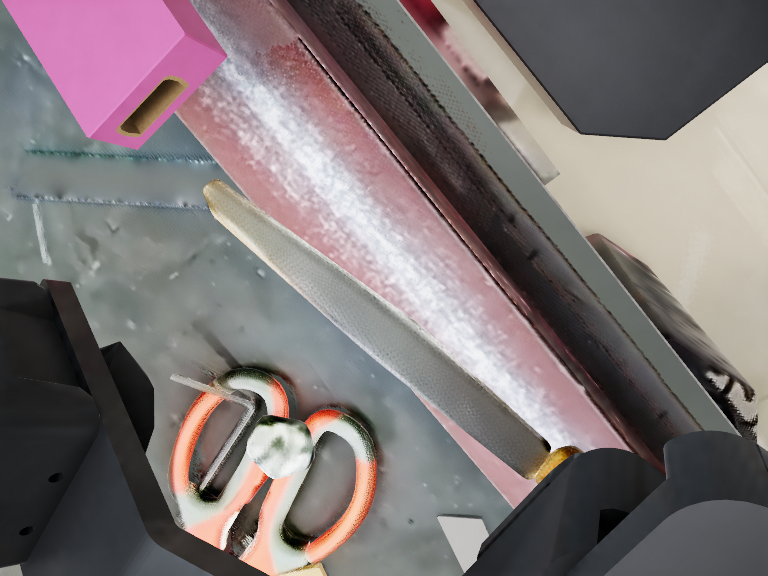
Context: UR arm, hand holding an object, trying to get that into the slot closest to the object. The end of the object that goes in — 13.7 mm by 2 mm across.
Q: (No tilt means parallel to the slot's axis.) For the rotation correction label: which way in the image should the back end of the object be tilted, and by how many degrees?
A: Left, 16°
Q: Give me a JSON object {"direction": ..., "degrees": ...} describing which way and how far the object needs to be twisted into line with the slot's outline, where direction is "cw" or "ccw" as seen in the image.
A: {"direction": "cw", "degrees": 22}
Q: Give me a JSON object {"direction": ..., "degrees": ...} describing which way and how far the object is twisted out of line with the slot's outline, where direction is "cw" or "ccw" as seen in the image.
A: {"direction": "ccw", "degrees": 22}
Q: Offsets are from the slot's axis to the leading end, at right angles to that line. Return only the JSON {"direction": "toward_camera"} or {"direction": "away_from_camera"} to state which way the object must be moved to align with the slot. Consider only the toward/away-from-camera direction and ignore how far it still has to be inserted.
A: {"direction": "toward_camera"}
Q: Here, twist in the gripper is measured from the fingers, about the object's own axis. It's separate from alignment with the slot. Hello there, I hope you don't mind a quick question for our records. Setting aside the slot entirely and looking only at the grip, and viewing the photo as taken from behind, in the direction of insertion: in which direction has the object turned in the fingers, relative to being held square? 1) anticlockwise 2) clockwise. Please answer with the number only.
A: 1
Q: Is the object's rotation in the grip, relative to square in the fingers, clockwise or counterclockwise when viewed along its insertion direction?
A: Counterclockwise
